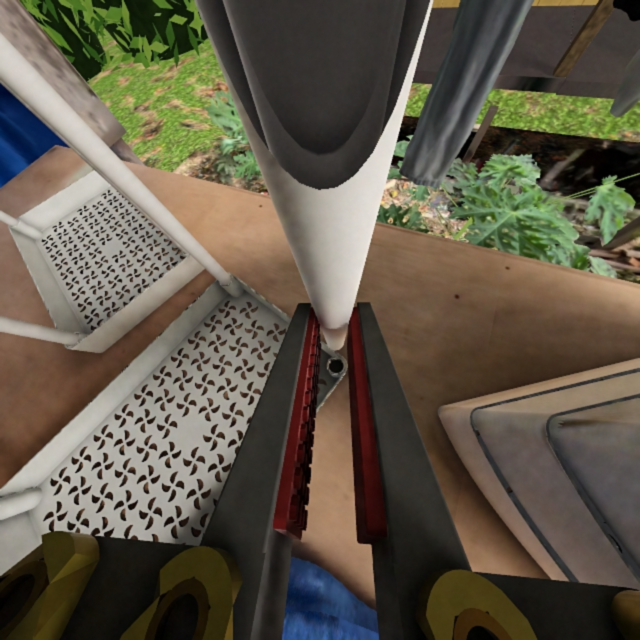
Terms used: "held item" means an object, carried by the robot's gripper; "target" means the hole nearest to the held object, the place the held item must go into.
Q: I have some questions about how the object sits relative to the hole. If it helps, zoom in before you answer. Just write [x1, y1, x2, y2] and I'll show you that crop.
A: [290, 290, 390, 390]
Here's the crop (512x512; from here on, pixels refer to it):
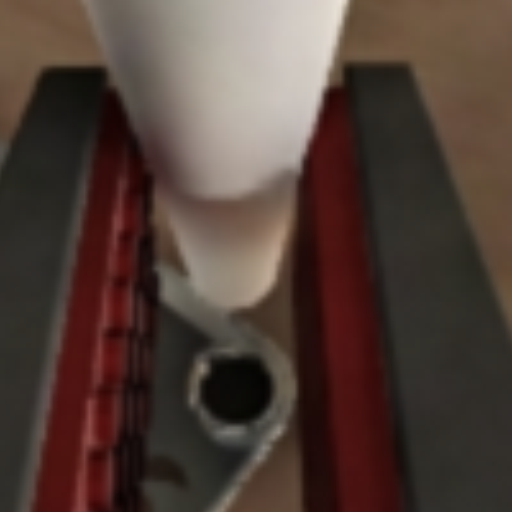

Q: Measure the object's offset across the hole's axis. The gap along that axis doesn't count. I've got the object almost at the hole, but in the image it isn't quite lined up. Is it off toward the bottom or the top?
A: top

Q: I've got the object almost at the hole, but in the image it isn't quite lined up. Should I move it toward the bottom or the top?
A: bottom

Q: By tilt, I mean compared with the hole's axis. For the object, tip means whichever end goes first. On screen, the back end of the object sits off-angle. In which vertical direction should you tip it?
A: Up

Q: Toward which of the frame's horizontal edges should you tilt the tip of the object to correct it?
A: Toward the bottom edge

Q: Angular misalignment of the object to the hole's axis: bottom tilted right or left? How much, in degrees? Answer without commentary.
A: left, 1°

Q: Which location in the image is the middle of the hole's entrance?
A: (235, 386)

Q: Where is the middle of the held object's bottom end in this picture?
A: (232, 265)

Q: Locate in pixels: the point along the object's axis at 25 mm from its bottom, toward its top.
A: (230, 236)

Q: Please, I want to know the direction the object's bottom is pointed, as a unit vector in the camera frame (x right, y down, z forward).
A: [0.08, 0.24, 0.97]

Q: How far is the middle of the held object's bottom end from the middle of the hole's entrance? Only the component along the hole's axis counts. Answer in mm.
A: Unclear when looking along the axis: probably 25 to 43 mm. A look from the side would settle it.

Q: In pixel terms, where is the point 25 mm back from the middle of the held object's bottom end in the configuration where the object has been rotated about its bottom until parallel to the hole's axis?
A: (225, 212)

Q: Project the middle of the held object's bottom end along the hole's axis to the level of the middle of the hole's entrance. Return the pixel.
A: (239, 315)

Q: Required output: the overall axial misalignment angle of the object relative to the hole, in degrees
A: 7°
